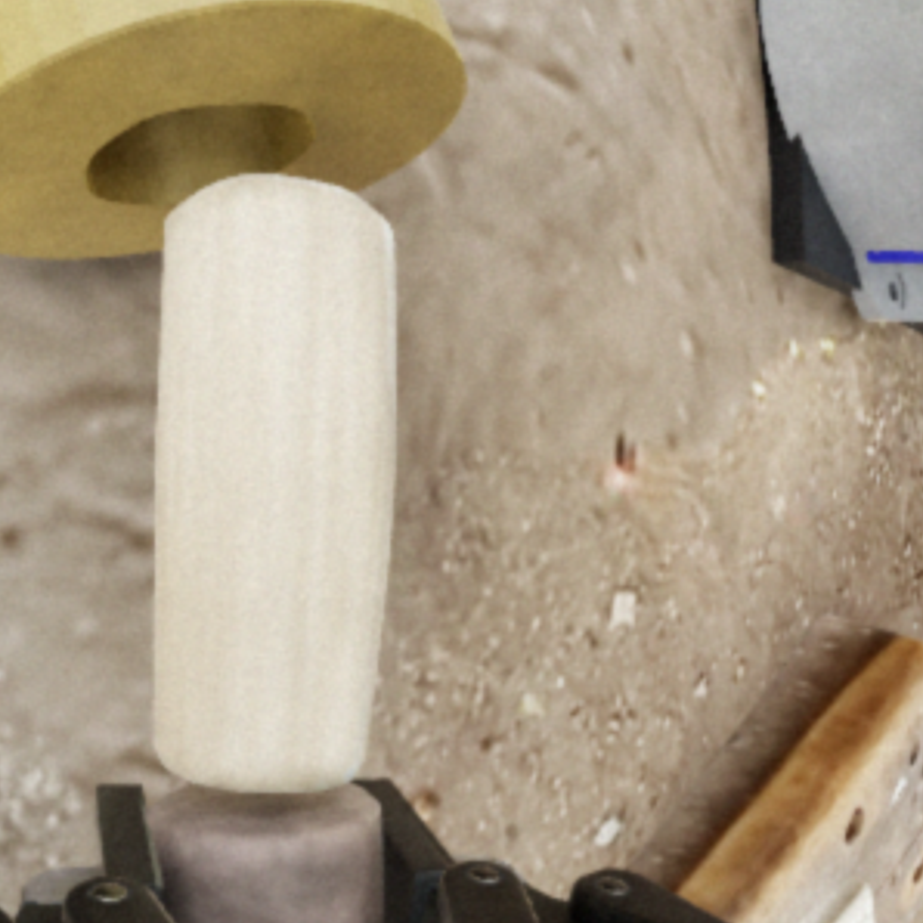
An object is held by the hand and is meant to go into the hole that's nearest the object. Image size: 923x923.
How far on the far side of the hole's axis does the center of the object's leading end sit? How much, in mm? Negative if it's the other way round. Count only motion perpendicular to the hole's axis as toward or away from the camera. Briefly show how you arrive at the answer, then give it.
Leading end at (270, 206), hole at (199, 156)
Gap along the axis ≈ 13.4 mm
Pushed straight in, it lands at (248, 136)
Its miss has a component of 7.5 px towards the camera
Scale that way ≈ 2.32 px/mm
Offset = 7.5 / 2.32 = 3.2 mm
Final answer: -3.2

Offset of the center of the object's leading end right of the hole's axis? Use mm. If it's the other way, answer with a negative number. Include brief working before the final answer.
Leading end at (270, 206), hole at (199, 156)
Gap along the axis ≈ 13.4 mm
Pushed straight in, it lands at (248, 136)
Its miss has a component of 53.3 px right
Scale that way ≈ 5.9 px/mm
Offset = 53.3 / 5.9 = 9.0 mm
Final answer: 9.0

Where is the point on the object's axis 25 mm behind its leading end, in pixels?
(276, 351)

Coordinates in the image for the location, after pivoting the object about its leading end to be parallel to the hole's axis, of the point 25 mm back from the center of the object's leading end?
(310, 349)
